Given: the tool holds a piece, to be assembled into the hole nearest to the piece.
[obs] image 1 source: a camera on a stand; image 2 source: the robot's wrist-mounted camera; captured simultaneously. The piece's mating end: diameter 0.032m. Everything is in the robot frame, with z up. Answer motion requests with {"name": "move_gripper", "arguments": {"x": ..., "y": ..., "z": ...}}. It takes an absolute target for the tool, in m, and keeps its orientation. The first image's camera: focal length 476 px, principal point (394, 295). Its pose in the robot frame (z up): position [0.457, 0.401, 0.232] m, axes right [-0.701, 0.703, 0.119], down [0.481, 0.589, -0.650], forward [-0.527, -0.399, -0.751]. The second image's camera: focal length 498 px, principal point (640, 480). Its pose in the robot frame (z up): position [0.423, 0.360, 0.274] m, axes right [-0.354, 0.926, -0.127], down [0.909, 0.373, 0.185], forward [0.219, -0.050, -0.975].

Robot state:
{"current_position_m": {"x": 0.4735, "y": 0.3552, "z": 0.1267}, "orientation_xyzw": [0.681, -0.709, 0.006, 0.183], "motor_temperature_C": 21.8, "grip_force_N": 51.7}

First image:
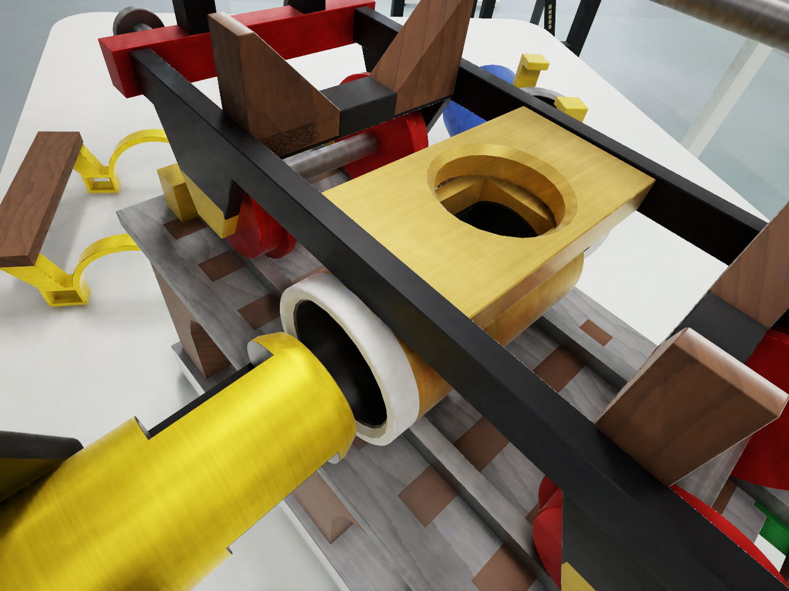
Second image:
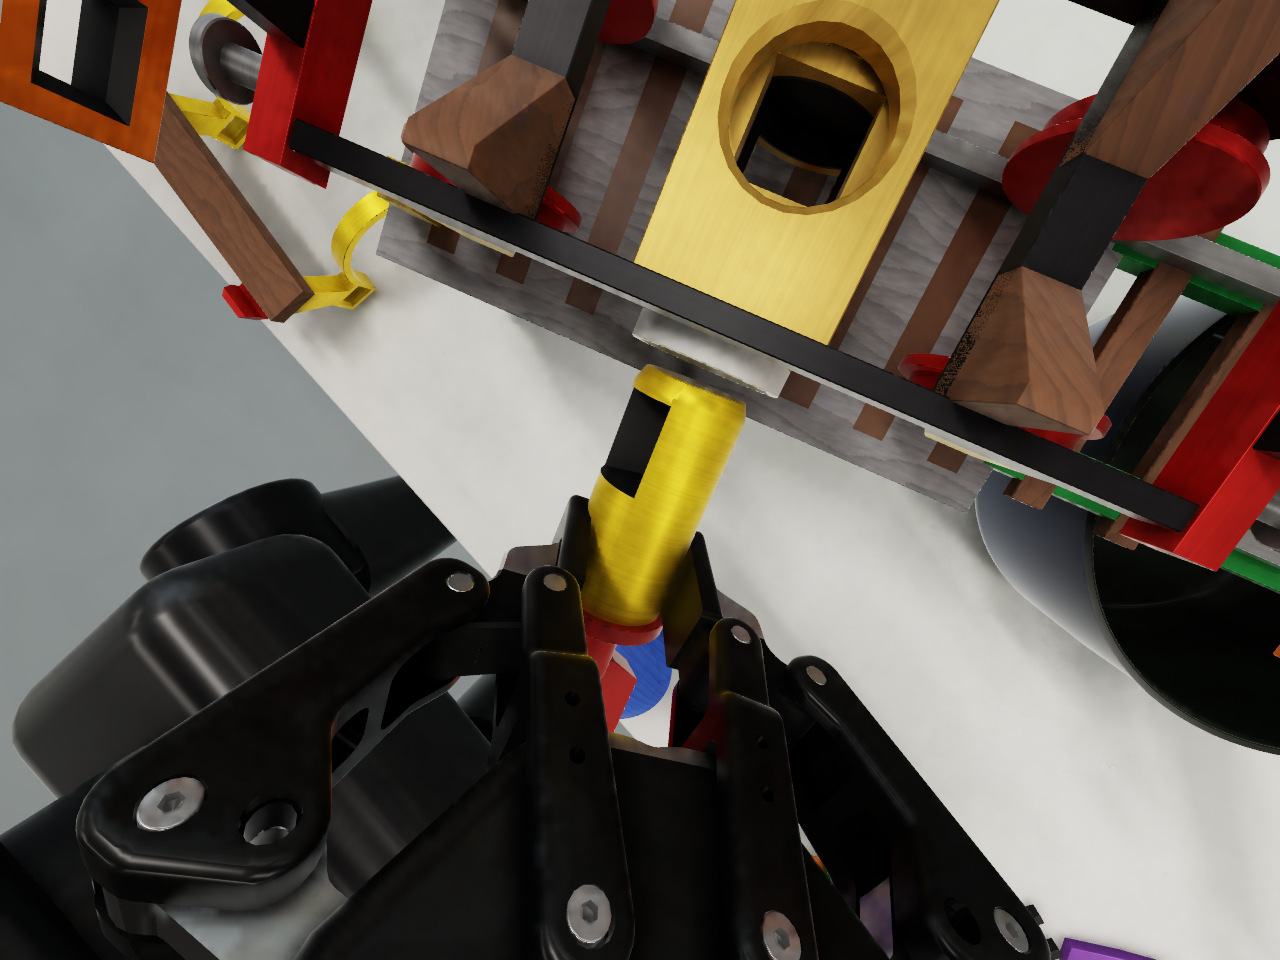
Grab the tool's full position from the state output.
{"x": 0.4735, "y": 0.3552, "z": 0.1267}
